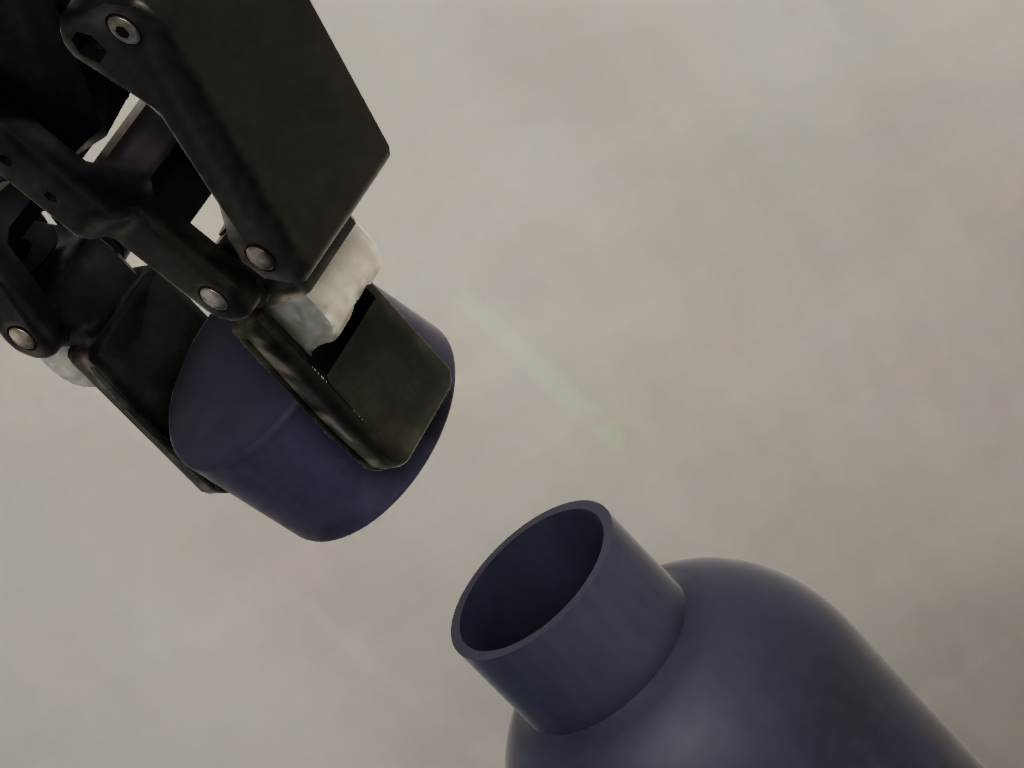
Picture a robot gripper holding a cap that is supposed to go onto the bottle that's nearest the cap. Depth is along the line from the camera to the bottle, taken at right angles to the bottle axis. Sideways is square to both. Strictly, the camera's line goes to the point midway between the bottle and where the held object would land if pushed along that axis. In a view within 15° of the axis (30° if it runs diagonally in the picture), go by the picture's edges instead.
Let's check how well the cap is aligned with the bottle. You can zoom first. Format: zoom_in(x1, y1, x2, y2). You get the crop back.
zoom_in(120, 130, 750, 760)
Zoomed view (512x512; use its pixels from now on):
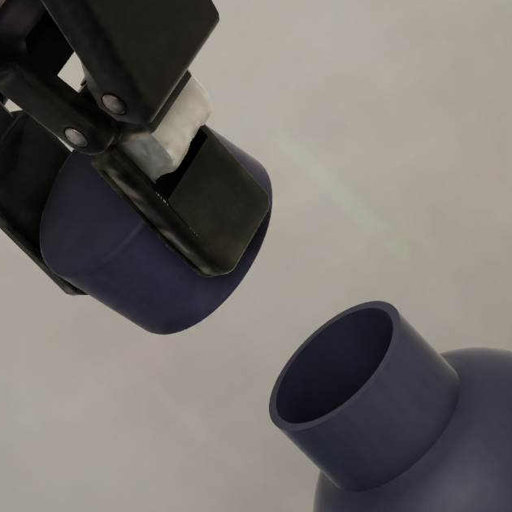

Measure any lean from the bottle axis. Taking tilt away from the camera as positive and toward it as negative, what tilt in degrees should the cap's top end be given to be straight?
+7.6°

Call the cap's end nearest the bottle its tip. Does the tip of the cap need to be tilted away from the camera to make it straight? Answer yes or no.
no

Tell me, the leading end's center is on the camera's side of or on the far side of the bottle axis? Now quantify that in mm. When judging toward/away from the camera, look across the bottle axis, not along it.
Camera's side, 5.9 mm

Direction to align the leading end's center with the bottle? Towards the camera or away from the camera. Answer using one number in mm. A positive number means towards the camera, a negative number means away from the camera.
-5.9

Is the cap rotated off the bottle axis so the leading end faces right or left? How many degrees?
Right, 10.5 deg

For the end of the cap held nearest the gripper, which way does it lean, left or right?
left
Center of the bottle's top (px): [333, 364]
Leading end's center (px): [203, 246]
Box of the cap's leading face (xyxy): [133, 157, 275, 337]
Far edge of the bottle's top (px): [307, 337]
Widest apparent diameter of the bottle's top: 168 px
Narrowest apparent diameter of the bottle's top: 77 px
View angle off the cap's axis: 59.2 deg
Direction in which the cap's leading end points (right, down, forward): [0.70, 0.48, 0.53]
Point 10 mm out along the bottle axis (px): [305, 335]
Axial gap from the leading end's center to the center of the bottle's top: 44.4 mm
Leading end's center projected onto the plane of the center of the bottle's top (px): [335, 381]
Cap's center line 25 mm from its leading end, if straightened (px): [125, 166]
